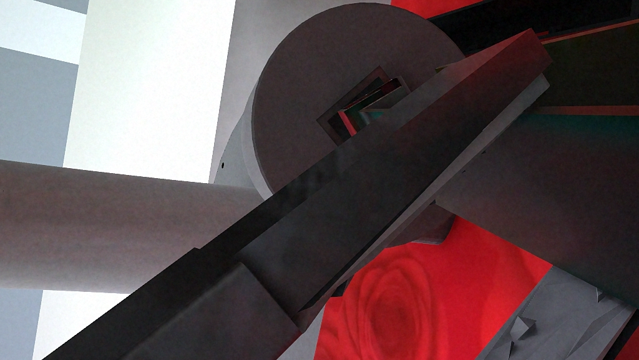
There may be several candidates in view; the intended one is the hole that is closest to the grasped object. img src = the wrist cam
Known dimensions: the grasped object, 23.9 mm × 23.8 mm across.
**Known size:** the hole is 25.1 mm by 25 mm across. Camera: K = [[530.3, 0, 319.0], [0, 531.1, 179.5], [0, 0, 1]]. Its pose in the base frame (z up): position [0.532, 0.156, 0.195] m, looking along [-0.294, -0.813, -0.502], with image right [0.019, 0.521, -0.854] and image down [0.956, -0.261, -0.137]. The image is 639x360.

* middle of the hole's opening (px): (375,125)
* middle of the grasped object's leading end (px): (383,123)
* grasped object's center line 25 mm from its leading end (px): (403,126)
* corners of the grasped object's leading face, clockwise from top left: (337,111), (396,76), (428,136), (370,170)
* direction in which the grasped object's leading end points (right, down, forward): [-0.12, -0.13, 0.98]
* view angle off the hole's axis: 19°
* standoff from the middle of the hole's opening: 4.4 mm
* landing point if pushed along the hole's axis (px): (379,125)
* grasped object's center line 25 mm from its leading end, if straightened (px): (410,115)

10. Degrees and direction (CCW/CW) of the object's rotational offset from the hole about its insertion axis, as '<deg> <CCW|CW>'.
10 CW

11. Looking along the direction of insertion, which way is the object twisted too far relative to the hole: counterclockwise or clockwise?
clockwise

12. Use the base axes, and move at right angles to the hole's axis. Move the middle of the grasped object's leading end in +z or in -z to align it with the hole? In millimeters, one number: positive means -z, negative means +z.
-1.5

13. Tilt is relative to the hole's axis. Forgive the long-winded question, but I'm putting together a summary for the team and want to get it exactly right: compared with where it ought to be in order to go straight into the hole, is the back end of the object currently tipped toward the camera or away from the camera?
Toward

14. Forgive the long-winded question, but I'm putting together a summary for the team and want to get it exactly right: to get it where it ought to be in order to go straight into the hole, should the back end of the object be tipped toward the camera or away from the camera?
Away

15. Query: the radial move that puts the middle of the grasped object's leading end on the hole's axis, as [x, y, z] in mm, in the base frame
[0.3, -0.6, 1.5]

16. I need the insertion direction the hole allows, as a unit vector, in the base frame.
[-0.29, -0.90, -0.31]

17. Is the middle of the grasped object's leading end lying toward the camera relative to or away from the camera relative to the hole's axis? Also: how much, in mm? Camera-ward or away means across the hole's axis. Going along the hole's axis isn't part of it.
1.6 mm away

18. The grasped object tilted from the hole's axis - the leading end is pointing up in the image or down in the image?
up

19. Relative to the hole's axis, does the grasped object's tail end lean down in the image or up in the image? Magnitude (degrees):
5° down
